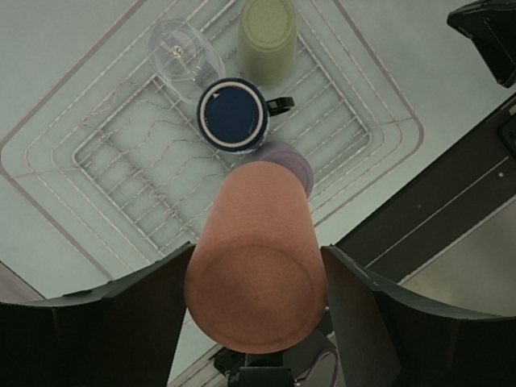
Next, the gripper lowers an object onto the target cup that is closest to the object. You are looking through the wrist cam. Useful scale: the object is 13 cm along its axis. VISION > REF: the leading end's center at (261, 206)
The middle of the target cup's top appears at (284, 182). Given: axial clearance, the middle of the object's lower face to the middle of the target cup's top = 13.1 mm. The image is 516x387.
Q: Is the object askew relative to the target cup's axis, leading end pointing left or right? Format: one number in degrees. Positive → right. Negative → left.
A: +1
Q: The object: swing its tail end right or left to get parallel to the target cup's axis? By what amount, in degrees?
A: 1° right
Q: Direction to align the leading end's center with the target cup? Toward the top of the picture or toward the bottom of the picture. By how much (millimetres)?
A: 21.7 mm up
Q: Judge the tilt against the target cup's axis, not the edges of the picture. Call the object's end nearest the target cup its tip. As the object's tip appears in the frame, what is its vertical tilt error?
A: Tip tilted up
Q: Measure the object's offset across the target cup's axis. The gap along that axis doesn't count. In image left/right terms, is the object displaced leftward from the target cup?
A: Yes
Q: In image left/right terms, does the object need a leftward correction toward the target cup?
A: No
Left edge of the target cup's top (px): (254, 182)
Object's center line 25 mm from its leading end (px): (260, 215)
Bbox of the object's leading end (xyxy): [216, 161, 306, 247]
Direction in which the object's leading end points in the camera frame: [0.03, -0.26, 0.96]
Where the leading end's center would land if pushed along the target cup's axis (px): (261, 203)
